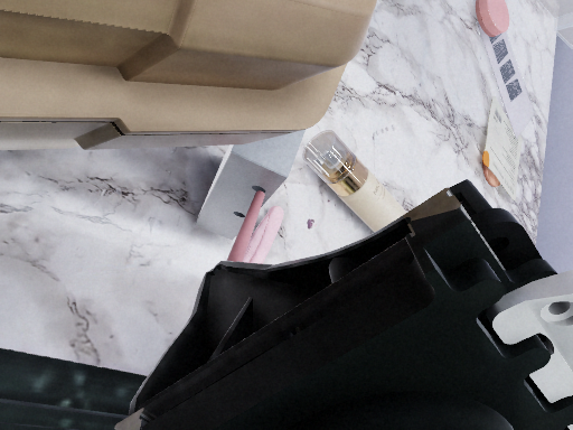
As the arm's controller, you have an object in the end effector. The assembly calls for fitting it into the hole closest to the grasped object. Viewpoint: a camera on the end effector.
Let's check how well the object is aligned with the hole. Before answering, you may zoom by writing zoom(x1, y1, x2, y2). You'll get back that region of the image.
zoom(200, 160, 320, 280)
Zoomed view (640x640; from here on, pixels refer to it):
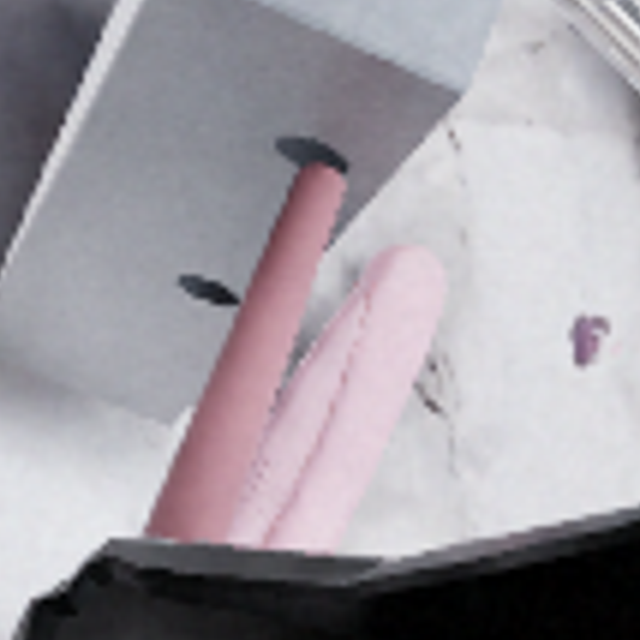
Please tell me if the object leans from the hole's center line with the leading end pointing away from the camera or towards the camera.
Away
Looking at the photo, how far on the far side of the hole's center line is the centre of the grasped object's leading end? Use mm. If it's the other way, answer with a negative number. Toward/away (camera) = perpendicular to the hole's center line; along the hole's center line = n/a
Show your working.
Leading end at (321, 178), hole at (312, 155)
Gap along the axis ≈ 3.0 mm
Pushed straight in, it lands at (332, 150)
Its miss has a component of 12.6 px towards the camera
Scale that way ≈ 4.18 px/mm
Offset = 12.6 / 4.18 = 3.0 mm
=> -3.0
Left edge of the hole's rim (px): (275, 141)
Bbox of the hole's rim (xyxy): [275, 135, 349, 175]
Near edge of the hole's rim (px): (317, 141)
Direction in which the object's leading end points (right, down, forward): [0.21, -0.67, 0.72]
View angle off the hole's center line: 68 degrees
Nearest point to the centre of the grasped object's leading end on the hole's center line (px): (301, 183)
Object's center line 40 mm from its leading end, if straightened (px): (164, 585)
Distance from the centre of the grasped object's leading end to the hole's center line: 3.4 mm
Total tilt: 25 degrees
